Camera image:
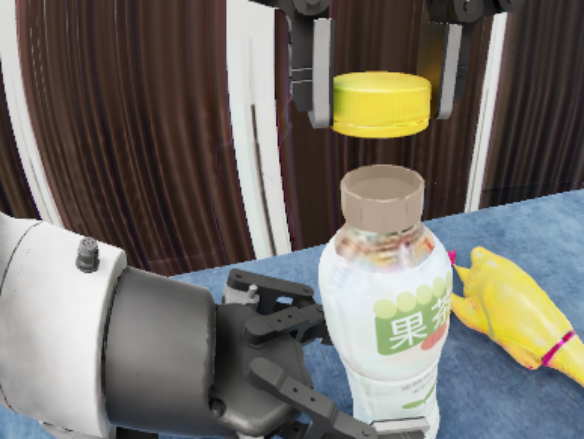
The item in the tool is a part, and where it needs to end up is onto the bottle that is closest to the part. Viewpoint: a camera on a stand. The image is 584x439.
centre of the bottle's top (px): (382, 181)
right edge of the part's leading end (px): (428, 122)
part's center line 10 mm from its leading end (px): (378, 96)
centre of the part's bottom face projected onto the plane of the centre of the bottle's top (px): (376, 174)
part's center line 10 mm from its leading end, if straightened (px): (378, 96)

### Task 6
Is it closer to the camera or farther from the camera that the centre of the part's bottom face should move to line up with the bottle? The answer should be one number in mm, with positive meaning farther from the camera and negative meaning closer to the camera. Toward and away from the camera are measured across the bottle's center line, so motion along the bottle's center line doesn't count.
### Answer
-5.9

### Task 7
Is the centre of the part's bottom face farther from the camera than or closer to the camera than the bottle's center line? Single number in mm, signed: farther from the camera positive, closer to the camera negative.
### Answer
5.9

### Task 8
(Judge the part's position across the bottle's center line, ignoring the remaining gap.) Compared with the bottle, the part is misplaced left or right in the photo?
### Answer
Left

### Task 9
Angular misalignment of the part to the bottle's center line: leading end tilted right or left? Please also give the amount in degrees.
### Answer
0°

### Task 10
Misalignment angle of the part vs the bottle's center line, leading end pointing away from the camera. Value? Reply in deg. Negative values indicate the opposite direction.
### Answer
0
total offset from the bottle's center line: 6.4 mm
